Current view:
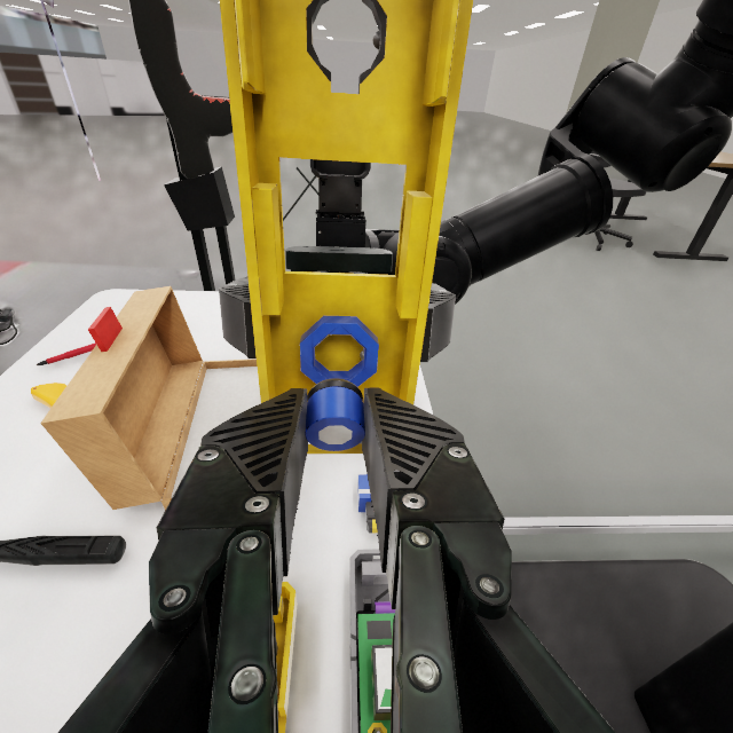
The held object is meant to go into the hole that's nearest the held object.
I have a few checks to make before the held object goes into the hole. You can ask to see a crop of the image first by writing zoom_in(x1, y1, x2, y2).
zoom_in(210, 260, 390, 440)
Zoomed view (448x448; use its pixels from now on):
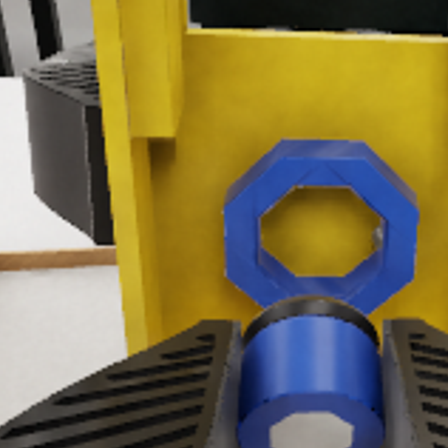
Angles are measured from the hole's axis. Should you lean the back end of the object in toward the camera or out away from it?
toward
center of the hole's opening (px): (320, 245)
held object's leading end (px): (310, 334)
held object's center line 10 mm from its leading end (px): (311, 384)
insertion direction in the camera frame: [-0.07, -0.52, 0.85]
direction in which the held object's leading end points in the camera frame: [-0.06, -0.72, 0.69]
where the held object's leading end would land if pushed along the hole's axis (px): (310, 242)
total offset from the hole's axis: 2 mm
